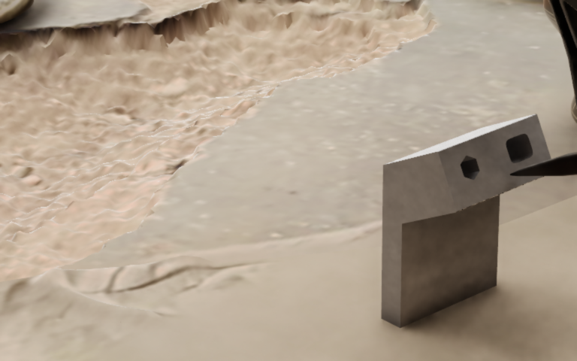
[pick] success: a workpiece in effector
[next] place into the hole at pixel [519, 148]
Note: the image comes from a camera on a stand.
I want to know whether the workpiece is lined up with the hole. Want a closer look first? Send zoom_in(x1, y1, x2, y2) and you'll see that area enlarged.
zoom_in(450, 120, 570, 240)
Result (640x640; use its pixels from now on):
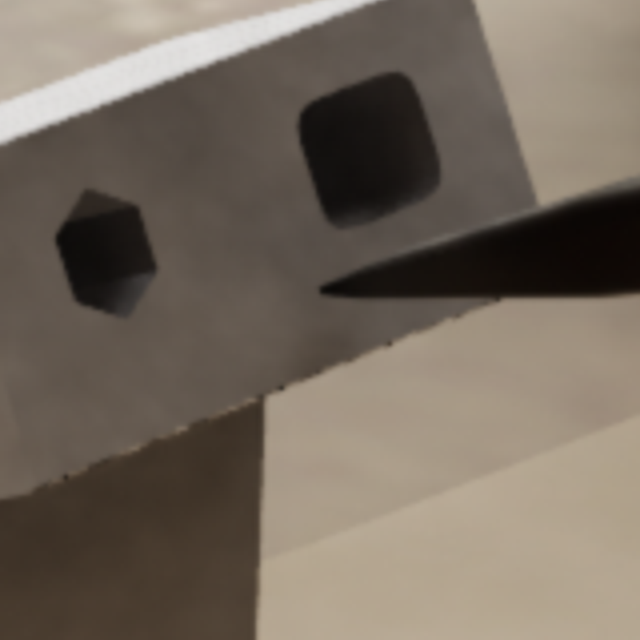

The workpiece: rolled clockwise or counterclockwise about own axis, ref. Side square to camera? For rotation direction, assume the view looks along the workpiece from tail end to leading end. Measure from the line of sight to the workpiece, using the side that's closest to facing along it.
counterclockwise

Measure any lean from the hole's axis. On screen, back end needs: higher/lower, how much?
Higher, 3°

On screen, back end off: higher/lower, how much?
Lower, 3°

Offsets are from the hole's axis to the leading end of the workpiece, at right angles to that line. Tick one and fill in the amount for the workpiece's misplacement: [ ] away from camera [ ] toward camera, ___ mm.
Toward camera, 5.2 mm
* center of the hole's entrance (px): (369, 150)
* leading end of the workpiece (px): (351, 278)
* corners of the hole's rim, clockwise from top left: (289, 109), (408, 62), (449, 190), (330, 238)
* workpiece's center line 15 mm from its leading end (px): (531, 250)
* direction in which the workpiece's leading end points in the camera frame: [-0.59, 0.10, 0.80]
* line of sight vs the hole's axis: 43 degrees
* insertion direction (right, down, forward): [-0.58, 0.15, 0.80]
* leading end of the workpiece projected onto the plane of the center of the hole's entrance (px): (332, 282)
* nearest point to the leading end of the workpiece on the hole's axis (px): (388, 145)
